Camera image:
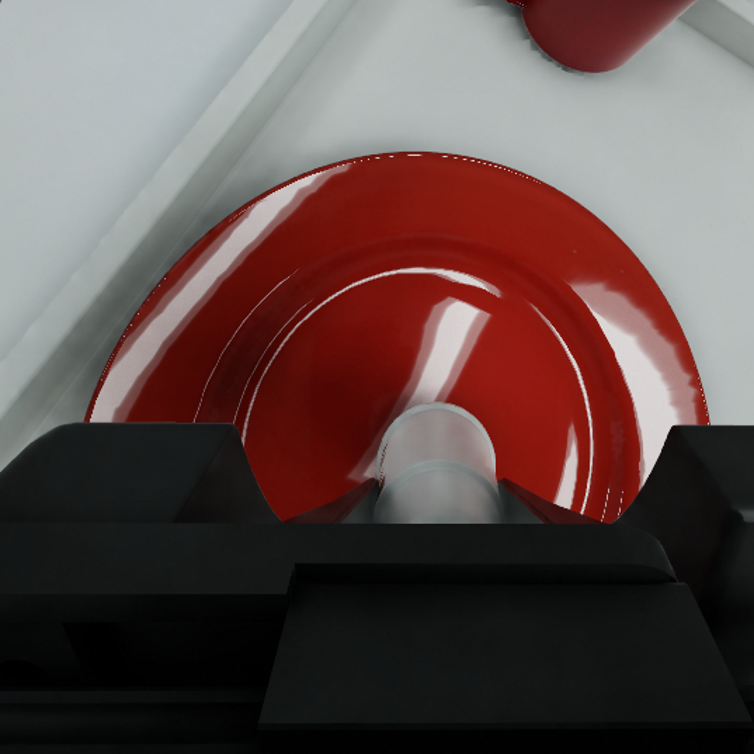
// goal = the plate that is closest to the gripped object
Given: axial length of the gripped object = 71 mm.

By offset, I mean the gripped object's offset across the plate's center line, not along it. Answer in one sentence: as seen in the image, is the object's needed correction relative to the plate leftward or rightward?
Its needed correction is rightward.

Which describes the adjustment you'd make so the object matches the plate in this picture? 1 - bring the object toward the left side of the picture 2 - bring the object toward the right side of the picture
2

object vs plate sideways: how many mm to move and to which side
1.4 mm, right

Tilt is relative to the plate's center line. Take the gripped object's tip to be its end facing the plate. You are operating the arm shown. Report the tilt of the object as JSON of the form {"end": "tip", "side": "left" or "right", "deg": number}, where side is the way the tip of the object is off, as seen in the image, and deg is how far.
{"end": "tip", "side": "right", "deg": 10}

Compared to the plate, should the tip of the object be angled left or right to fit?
Left.

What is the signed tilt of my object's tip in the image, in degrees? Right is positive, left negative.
10°

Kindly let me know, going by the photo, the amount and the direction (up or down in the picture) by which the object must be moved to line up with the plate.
Down, 5.4 mm

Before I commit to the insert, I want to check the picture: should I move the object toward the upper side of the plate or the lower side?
Move it toward the lower side in the picture.

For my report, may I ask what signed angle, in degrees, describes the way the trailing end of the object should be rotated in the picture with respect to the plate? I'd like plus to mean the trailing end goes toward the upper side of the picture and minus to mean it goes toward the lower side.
+6°
